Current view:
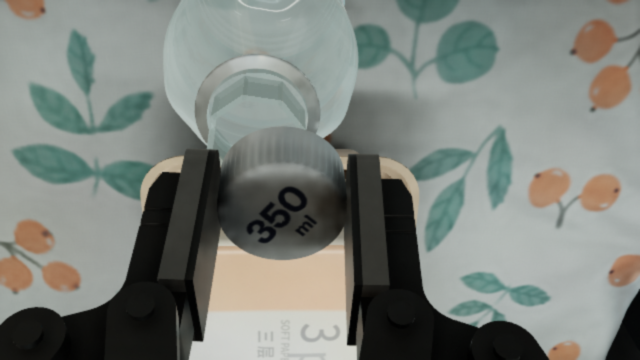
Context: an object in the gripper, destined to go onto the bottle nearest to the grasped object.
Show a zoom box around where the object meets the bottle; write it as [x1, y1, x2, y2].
[160, 40, 410, 290]
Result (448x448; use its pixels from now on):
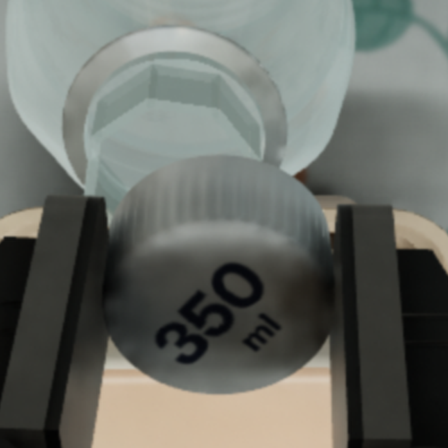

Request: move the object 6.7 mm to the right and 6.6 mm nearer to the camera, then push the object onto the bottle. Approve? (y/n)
No. That move goes the wrong way. Tilt the object's back end 8 degrees nearer to the camera, pivoting on its leading end. Move the object 6.7 mm to the left and 6.6 mm nearer to the camera. Then push it straight on.

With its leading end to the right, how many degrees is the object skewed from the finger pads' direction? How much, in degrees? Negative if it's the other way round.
-3

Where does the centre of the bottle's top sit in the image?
(171, 179)

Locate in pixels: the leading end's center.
(219, 244)

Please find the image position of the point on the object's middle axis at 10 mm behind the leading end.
(219, 293)

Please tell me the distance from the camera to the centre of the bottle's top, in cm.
17.2 cm

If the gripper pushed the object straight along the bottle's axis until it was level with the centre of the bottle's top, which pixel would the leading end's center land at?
(219, 224)

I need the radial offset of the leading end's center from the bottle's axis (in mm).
9.4
